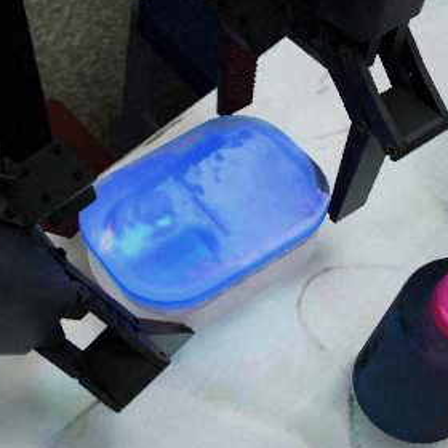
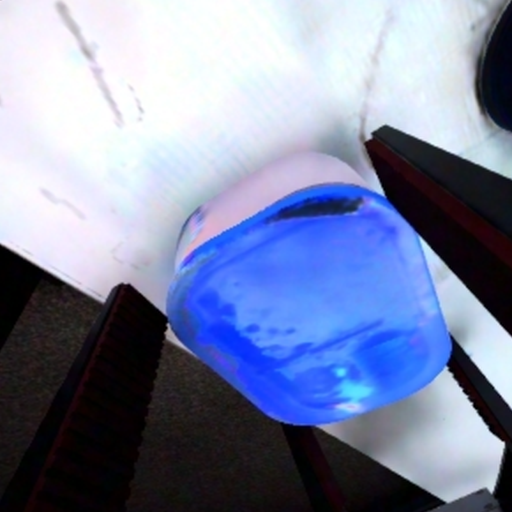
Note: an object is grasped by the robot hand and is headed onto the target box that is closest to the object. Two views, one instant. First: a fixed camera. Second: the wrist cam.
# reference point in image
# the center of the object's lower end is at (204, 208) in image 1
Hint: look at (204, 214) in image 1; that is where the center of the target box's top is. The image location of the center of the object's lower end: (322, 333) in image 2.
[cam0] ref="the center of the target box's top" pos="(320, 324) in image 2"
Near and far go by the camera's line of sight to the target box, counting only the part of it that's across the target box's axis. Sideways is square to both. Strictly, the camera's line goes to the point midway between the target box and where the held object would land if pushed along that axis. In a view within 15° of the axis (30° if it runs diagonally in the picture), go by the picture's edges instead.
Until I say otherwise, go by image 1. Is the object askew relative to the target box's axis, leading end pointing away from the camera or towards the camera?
towards
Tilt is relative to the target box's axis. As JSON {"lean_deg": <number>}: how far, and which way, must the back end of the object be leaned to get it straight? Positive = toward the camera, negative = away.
{"lean_deg": 5}
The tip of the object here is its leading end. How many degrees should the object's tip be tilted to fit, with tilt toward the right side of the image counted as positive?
-3°
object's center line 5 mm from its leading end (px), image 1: (204, 202)
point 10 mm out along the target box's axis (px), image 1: (205, 205)
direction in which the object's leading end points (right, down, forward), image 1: [0.06, 0.55, 0.83]
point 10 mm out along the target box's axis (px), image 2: (327, 340)
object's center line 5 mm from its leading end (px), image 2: (325, 342)
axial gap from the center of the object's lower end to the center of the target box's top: 5.6 mm
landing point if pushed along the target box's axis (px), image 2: (318, 324)
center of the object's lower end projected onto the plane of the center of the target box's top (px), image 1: (204, 213)
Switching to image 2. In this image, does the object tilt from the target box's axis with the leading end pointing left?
no
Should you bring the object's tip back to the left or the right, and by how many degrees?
The left, 5°
